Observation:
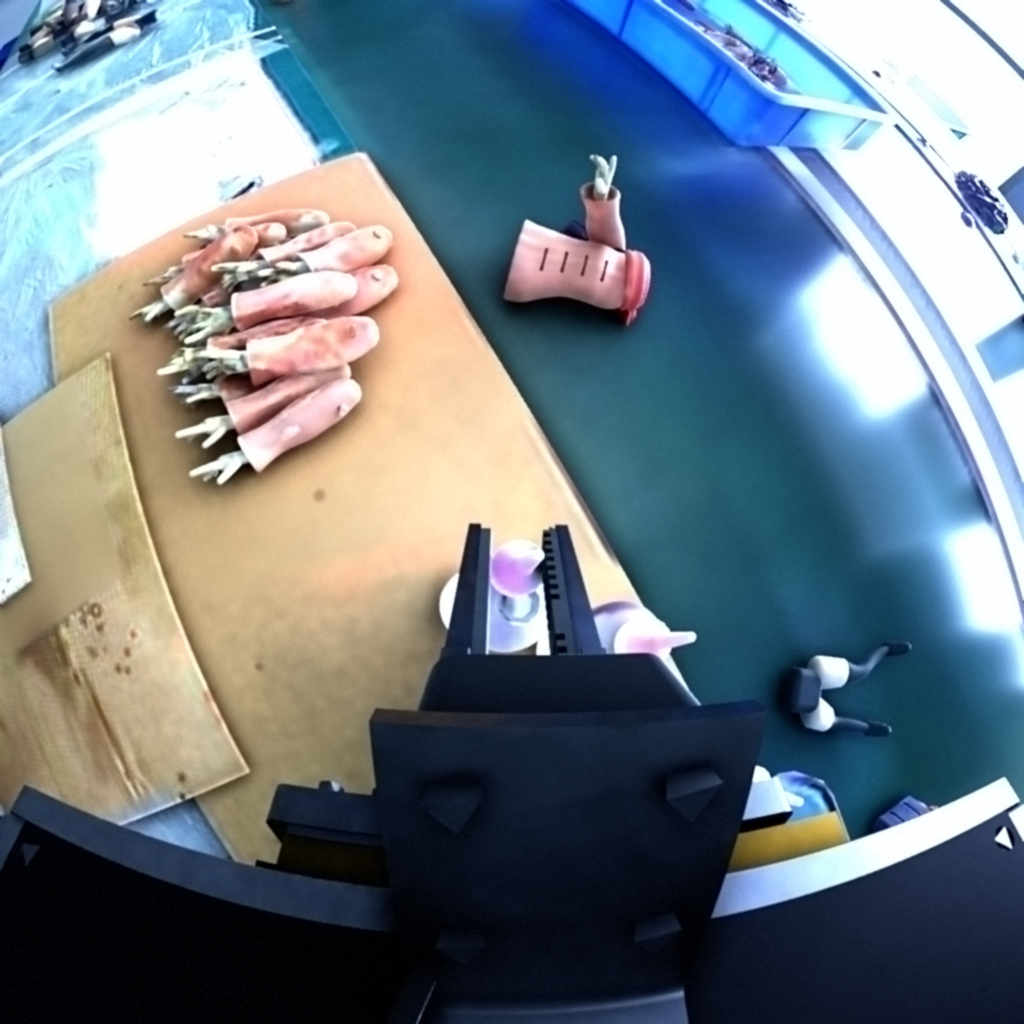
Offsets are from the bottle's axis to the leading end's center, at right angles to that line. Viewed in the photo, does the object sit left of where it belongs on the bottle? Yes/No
Yes
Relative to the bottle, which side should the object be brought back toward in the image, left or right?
Right
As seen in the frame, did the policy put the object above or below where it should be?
Above
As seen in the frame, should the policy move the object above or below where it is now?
Below
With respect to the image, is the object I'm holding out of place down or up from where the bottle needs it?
up
